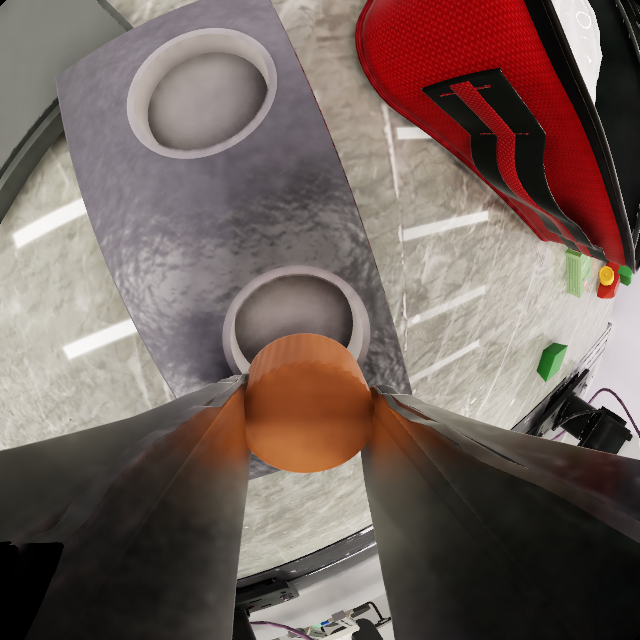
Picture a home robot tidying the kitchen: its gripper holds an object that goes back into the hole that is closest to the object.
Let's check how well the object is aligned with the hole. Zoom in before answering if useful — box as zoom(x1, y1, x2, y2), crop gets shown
zoom(180, 230, 480, 530)
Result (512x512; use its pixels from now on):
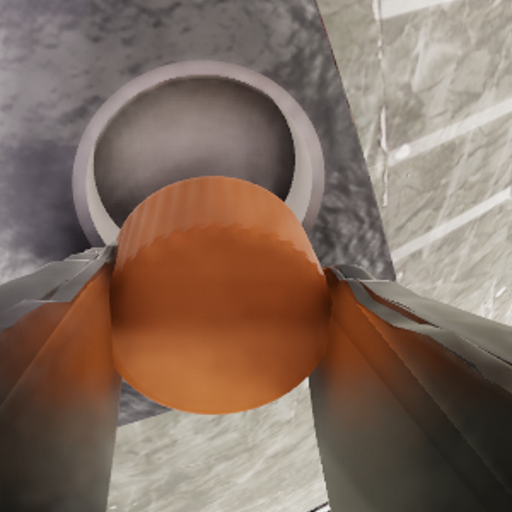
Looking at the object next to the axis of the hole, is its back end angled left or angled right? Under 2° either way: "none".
left
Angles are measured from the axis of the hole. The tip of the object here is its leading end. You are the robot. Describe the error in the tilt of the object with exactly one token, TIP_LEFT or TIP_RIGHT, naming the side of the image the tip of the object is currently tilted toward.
TIP_RIGHT
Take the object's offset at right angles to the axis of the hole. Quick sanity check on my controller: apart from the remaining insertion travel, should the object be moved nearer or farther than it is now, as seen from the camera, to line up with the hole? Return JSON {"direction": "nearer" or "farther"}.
{"direction": "nearer"}
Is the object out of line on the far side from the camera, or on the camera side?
On the far side from the camera, 12 mm.
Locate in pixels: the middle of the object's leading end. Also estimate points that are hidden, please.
(212, 270)
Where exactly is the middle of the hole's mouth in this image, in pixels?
(201, 189)
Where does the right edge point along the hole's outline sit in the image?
(311, 163)
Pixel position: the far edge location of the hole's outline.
(223, 284)
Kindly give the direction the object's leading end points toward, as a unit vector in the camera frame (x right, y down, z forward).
[-0.10, -0.29, 0.95]
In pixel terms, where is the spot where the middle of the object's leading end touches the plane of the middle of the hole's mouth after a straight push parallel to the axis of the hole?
(210, 264)
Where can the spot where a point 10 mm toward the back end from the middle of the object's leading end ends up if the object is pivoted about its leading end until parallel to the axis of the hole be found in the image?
(221, 310)
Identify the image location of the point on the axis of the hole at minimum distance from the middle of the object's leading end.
(202, 194)
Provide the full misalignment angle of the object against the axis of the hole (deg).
3
